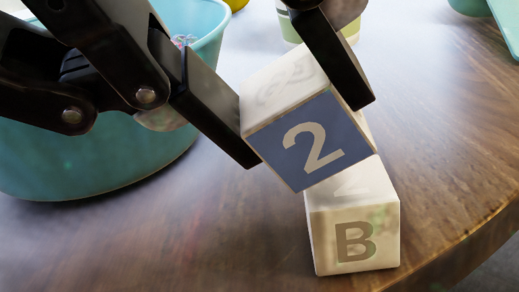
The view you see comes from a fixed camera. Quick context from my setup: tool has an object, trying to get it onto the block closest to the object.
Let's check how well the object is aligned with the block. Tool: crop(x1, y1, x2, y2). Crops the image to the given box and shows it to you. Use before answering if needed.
crop(200, 60, 430, 290)
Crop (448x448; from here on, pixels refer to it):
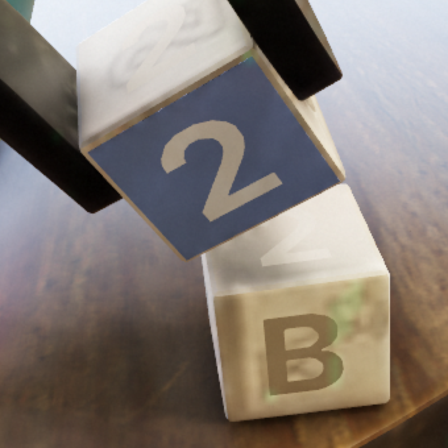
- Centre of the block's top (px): (284, 234)
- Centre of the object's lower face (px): (248, 166)
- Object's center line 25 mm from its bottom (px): (169, 65)
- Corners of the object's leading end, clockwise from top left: (166, 154), (308, 74), (350, 182), (183, 267)
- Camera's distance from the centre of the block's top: 16.5 cm
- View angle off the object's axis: 52°
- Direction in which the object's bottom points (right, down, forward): [0.57, 0.62, 0.54]
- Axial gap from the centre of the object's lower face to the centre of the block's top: 15.6 mm
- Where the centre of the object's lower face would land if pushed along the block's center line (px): (255, 242)
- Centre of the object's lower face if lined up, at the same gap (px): (279, 158)

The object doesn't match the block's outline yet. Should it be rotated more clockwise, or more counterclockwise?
It should be rotated more counterclockwise.

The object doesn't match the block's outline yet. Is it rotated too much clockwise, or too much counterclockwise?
It's rotated too much clockwise.

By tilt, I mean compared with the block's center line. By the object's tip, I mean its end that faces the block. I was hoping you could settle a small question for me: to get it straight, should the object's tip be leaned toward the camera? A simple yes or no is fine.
Yes

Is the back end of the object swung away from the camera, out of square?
No

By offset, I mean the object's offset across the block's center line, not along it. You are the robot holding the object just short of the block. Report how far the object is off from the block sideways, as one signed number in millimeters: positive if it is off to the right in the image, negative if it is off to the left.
-5.2 mm

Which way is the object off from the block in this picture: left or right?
left

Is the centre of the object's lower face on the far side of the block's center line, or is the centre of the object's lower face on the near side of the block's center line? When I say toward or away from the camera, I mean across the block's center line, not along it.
Near side

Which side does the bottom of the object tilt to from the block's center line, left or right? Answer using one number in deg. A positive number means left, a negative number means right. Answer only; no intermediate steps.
-25

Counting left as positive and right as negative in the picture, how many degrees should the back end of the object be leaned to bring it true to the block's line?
-25°
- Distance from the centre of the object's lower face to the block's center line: 5.5 mm
